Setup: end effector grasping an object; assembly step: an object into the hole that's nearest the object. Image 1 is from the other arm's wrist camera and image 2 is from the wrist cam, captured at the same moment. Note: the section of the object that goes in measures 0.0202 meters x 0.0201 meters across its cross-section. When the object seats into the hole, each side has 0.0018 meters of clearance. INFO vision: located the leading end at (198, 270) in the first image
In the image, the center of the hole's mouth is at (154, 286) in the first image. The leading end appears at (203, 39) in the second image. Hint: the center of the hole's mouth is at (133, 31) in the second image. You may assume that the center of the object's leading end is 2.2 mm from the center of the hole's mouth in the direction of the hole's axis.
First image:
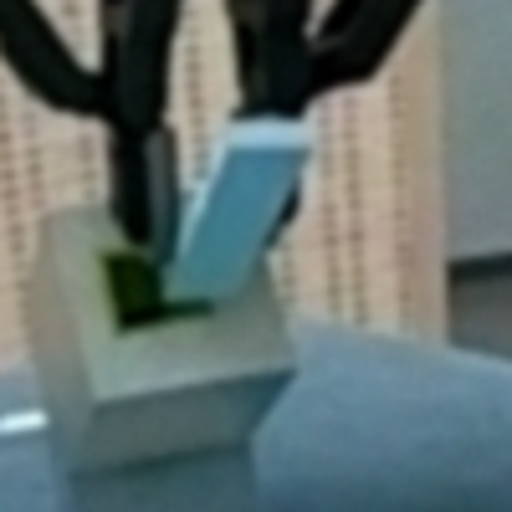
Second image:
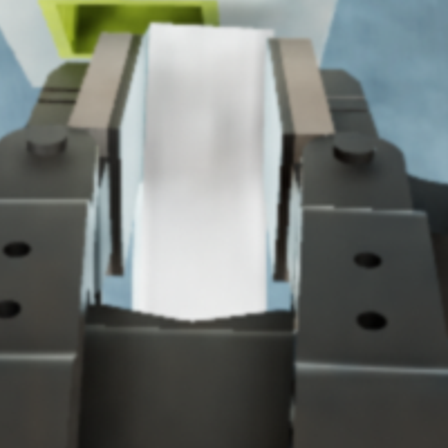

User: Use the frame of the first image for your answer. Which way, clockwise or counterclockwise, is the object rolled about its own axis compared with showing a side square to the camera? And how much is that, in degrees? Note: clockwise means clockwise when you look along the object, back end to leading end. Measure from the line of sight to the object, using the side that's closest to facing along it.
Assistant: 26 degrees counterclockwise

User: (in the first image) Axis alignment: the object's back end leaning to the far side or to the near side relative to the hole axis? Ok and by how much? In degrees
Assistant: 1 degree to the far side

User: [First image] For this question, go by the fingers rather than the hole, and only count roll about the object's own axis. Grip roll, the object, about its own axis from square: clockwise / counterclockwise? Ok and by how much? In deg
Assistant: 9 degrees clockwise

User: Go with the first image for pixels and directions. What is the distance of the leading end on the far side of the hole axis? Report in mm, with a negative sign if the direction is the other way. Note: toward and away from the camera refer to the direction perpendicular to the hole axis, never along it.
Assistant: +8.0

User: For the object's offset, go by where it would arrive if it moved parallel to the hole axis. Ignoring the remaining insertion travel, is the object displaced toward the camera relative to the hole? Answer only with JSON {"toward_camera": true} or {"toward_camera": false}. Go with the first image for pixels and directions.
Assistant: {"toward_camera": false}

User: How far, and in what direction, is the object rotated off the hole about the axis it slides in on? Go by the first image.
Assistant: 9 degrees clockwise
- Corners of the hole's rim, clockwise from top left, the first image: (101, 256), (188, 243), (207, 315), (120, 330)
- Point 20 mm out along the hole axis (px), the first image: (170, 251)
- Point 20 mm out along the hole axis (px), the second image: (130, 146)
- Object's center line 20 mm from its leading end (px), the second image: (203, 157)
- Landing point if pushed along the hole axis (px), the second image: (203, 27)
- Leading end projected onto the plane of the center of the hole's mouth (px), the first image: (196, 274)
